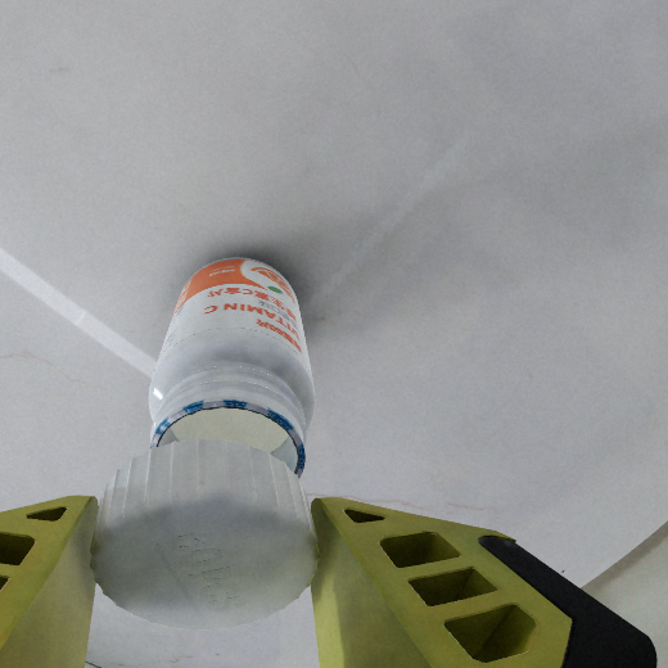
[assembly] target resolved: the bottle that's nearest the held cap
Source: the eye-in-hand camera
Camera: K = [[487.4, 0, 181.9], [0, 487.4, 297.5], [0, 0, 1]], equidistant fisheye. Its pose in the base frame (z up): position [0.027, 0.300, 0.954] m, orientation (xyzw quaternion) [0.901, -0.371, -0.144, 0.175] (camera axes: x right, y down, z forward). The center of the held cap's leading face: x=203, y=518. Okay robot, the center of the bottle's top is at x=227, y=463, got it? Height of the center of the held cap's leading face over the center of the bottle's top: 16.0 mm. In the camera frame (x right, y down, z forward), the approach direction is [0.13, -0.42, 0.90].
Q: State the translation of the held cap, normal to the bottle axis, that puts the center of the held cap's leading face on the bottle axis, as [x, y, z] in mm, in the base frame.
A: [3.0, -2.2, 0.0]
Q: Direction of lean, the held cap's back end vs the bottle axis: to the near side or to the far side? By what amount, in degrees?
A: 4.9 deg to the near side
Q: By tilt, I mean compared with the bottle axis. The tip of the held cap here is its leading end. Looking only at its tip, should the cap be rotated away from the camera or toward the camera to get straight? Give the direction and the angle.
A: Toward the camera, 4.9°
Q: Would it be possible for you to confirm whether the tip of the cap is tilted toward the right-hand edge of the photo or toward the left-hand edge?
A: It is tilted toward the left-hand edge.
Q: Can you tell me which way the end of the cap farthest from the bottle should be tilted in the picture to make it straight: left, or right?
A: Left
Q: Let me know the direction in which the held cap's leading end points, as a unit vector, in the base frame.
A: [-0.14, 0.02, -0.99]
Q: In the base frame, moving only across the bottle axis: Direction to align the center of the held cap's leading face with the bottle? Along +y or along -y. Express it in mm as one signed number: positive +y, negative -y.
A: -2.2
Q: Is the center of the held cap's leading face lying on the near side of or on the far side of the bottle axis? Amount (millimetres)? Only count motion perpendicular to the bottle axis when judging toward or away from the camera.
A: 0.8 mm to the far side
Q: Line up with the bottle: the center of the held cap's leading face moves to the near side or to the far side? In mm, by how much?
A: 0.8 mm to the near side
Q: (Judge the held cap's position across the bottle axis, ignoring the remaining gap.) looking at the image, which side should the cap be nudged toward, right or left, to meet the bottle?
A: right
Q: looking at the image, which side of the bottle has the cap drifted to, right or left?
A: left
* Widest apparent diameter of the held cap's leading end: 207 px
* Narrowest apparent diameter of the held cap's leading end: 141 px
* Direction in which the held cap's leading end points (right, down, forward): [0.02, -0.35, 0.94]
